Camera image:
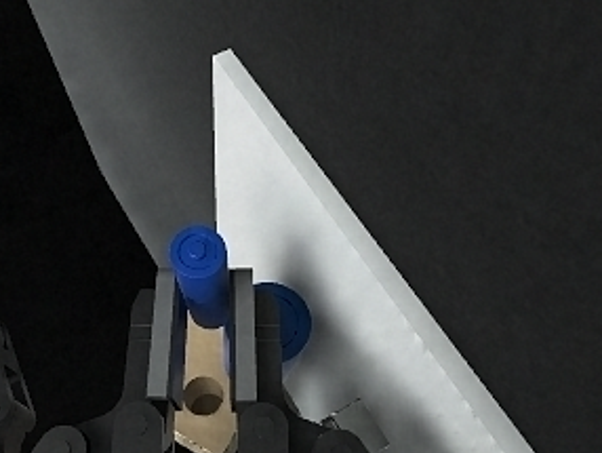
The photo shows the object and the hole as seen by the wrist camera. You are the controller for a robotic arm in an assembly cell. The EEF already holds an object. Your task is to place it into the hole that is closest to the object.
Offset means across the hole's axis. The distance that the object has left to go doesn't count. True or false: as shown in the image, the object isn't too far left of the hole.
True
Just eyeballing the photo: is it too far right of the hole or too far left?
It's too far right.
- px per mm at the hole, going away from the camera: 2.0
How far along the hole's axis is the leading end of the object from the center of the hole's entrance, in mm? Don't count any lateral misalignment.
Unclear at this size: probably 59 to 83 mm. A closer look would settle it.
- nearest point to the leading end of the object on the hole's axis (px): (182, 333)
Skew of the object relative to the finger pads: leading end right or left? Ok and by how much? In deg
1 degree right
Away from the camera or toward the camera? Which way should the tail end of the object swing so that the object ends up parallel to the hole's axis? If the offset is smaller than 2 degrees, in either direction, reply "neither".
away
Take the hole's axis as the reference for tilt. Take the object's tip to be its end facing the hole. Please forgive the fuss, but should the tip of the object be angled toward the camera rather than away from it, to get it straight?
Yes
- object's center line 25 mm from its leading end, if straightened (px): (204, 273)
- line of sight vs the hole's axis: 17 degrees
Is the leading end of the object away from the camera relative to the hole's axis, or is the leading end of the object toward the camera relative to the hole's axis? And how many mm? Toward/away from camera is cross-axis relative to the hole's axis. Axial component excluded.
5.6 mm away
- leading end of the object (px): (210, 310)
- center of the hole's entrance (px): (203, 395)
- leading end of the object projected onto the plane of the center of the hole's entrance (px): (223, 379)
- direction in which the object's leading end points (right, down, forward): [0.06, 0.29, 0.96]
